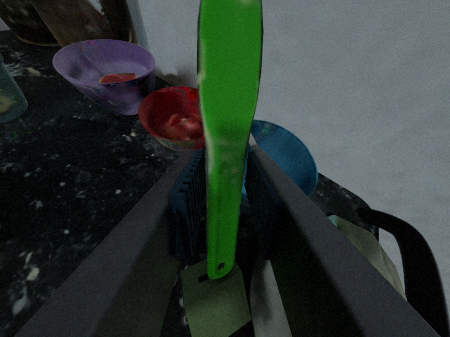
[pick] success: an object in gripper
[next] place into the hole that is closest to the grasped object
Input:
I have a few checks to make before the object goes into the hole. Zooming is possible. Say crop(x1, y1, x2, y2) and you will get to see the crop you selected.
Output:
crop(160, 187, 310, 337)
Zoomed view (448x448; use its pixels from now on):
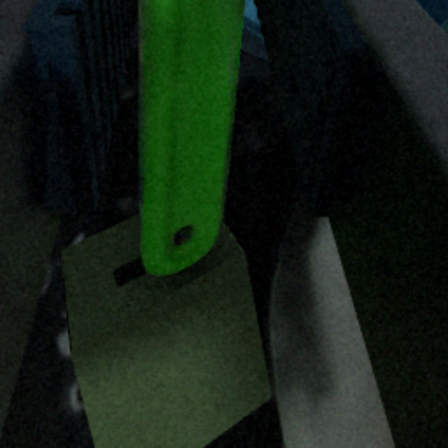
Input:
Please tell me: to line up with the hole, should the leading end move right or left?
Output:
Left
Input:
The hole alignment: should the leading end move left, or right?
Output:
Left
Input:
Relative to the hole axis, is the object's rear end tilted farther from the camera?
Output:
No
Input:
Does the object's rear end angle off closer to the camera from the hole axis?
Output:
Yes
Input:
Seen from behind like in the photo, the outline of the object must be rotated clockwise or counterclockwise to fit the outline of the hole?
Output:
clockwise
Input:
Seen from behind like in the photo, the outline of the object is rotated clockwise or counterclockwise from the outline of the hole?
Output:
counterclockwise
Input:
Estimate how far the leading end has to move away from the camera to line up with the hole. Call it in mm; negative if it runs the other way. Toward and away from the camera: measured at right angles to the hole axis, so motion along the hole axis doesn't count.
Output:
7.2
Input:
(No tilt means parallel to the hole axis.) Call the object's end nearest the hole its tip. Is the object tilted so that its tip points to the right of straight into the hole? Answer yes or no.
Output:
no
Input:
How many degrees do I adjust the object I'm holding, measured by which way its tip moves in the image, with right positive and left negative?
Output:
10°
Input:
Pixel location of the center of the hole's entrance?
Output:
[158, 256]
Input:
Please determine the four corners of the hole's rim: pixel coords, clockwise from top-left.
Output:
[112, 270], [195, 228], [203, 242], [117, 288]
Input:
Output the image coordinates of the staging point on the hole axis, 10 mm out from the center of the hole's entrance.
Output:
[150, 221]
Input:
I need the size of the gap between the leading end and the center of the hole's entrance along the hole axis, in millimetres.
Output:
2.8
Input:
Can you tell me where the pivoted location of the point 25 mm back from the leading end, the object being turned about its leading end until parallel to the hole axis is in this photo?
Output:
[161, 167]
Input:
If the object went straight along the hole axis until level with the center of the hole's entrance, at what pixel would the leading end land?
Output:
[183, 273]
